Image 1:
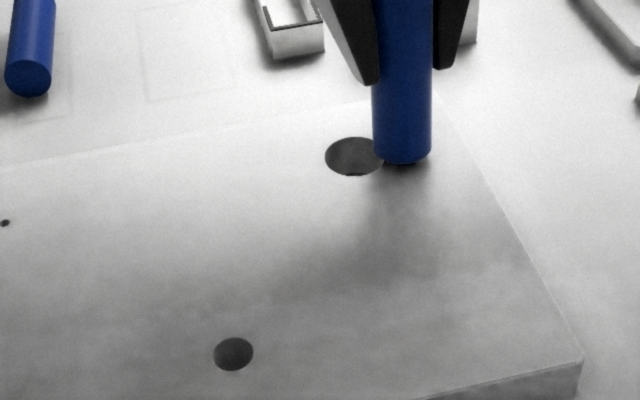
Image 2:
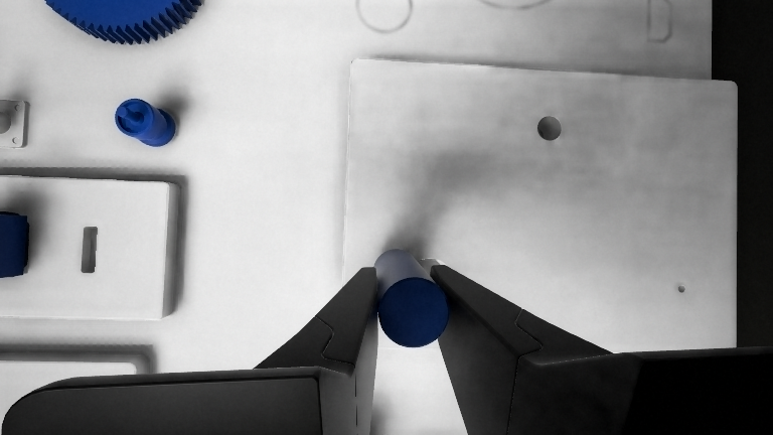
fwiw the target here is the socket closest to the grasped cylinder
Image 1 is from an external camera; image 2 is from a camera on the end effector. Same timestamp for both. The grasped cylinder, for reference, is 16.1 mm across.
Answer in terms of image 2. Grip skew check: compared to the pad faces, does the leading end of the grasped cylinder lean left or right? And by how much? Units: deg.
0°

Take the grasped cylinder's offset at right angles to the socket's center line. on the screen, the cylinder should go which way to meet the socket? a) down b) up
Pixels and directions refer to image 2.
a

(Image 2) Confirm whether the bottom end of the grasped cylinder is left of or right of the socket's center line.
Left

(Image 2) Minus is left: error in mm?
-12.6 mm

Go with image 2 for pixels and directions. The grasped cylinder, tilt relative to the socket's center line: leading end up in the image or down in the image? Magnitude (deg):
5° up

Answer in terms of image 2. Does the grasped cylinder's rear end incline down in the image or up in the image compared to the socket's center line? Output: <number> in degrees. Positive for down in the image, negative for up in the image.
5
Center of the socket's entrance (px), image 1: (354, 155)
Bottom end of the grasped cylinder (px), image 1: (402, 147)
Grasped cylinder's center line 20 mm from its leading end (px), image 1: (401, 85)
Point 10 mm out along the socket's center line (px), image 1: (353, 127)
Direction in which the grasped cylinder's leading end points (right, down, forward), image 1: [0.08, 0.78, 0.63]
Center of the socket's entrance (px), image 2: (429, 281)
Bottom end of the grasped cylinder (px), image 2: (395, 271)
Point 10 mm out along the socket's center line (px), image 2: (434, 285)
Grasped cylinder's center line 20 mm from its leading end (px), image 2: (401, 284)
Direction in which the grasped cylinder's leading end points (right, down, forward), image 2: [-0.06, -0.05, 1.00]
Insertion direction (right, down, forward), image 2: [-0.06, 0.03, 1.00]
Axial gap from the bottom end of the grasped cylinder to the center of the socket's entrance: 2.9 mm
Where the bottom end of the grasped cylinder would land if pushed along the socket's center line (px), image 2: (395, 270)
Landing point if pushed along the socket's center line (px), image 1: (402, 155)
